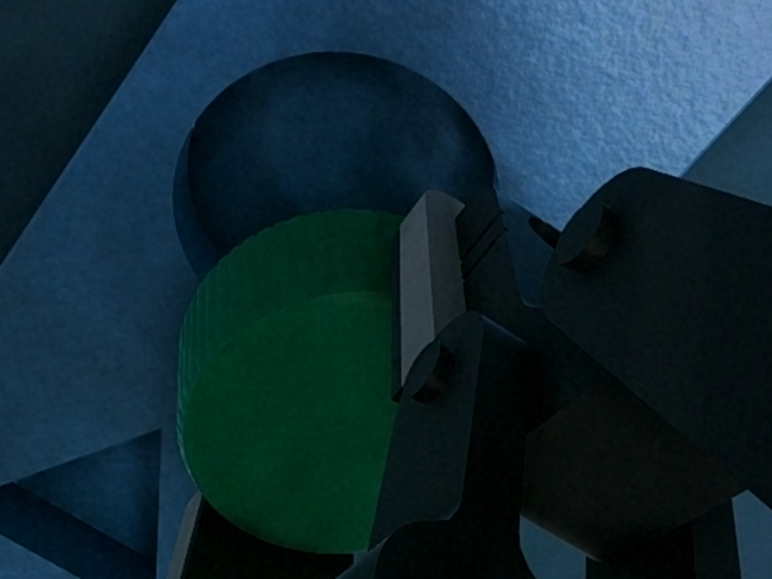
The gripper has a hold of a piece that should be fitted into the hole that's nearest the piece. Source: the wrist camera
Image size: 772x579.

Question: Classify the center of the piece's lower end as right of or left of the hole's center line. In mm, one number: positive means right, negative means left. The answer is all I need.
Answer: 2.6

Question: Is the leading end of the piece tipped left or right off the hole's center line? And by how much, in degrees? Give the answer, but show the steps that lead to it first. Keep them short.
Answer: Leading end at x=341, y=346
10 mm back along its center line: x=349, y=396
If it were straight, that would be at x=337, y=390
The difference has a component of 12.8 px right
At about 8.16 px/mm, that's 12.8 / 8.16 = 1.6 mm
Its tail end leans asin(1.6 / 10) = 9° that way, so its leading end points left
Answer: 9 deg left

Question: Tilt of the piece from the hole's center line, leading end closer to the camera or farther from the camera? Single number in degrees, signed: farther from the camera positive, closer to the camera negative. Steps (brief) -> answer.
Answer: If it were straight, the piece would be seen about 33° from end-on
It's seen about 38° from end-on
Its tail end leans 38 - 33 = 5° farther from the camera, so its leading end points closer to the camera
Answer: -5

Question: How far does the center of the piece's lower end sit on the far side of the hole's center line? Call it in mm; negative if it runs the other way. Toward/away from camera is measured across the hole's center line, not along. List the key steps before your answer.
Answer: Leading end at x=341, y=346, hole at x=335, y=209
Gap along the axis ≈ 6.1 mm
Pushed straight in, it lands at x=343, y=322
Its miss has a component of 110.8 px farther from the camera
Scale that way ≈ 6.63 px/mm
Offset = 110.8 / 6.63 = 16.7 mm
Answer: 16.7

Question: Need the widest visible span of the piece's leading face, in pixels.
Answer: 321

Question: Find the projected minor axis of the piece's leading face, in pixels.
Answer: 255

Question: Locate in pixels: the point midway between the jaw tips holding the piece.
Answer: x=371, y=411

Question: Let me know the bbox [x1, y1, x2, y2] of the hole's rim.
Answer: [172, 51, 499, 349]

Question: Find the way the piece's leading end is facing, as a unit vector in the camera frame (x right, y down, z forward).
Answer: [-0.11, -0.47, 0.88]

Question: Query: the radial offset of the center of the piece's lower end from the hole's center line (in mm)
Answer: 16.9
